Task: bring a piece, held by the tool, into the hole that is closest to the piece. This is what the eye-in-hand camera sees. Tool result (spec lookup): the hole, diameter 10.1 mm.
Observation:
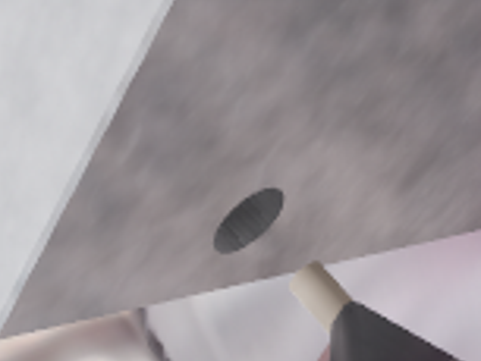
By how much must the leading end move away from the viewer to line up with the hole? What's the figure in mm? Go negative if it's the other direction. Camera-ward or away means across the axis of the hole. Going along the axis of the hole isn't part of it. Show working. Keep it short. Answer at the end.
Leading end at [304, 276], hole at [249, 220]
Gap along the axis ≈ 6.0 mm
Pushed straight in, it lands at [274, 242]
Its miss has a component of 32.4 px away from the viewer
Scale that way ≈ 3.64 px/mm
Offset = 32.4 / 3.64 = 8.9 mm
=> -8.9
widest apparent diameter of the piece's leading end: 41 px
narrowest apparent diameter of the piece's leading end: 15 px
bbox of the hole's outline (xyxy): [213, 187, 284, 253]
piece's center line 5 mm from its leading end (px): [331, 305]
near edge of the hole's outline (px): [235, 206]
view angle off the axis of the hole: 64°
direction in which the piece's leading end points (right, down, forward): [-0.62, -0.66, 0.41]
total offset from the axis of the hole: 8.9 mm
